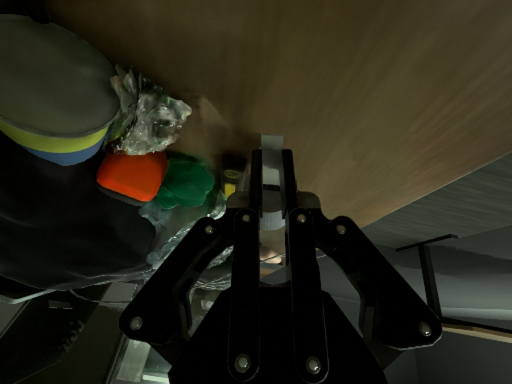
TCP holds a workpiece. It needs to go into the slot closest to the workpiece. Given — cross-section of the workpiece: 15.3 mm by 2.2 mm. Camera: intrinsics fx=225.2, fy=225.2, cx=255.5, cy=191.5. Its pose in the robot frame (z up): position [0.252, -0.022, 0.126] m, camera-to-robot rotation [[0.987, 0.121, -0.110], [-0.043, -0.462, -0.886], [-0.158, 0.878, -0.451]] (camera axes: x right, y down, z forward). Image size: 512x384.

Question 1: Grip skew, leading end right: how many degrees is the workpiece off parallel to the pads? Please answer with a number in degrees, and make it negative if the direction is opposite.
0
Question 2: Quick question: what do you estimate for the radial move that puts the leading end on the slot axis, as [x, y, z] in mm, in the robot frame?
[0.4, 0.0, 1.9]
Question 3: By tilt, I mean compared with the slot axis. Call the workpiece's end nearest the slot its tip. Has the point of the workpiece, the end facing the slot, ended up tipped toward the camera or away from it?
Away from it
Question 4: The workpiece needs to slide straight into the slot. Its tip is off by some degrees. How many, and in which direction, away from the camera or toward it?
2 degrees, away from the camera.
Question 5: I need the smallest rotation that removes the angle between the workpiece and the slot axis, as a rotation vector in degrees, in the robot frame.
[-2, 0, 1]
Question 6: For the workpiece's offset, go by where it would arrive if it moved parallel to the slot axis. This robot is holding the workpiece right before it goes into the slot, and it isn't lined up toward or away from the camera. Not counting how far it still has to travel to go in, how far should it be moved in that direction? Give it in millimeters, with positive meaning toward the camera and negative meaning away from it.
+2 mm
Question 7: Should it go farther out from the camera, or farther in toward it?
Farther in toward the camera, 2 mm.
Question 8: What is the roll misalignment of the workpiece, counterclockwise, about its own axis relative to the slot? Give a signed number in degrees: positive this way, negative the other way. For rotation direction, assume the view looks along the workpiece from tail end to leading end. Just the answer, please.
+3
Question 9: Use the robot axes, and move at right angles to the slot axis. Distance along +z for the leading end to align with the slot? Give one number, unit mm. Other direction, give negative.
+2
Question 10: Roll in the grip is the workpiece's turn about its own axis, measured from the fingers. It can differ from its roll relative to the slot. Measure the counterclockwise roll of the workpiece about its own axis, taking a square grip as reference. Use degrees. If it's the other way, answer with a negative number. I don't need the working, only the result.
-4
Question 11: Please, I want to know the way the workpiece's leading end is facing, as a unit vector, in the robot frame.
[-0.02, -1.00, -0.03]
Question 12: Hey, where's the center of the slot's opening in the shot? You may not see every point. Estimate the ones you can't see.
(269, 187)
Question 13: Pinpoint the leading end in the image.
(269, 183)
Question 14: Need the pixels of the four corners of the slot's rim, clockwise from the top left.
(259, 184), (281, 186), (280, 191), (258, 189)
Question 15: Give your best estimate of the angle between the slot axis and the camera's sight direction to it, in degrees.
29 degrees
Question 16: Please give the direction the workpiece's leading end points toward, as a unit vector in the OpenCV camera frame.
[0.03, 0.44, 0.90]
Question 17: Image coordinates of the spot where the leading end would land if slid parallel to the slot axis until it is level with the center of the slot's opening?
(269, 185)
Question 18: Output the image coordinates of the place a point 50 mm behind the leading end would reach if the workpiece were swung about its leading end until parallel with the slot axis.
(270, 139)
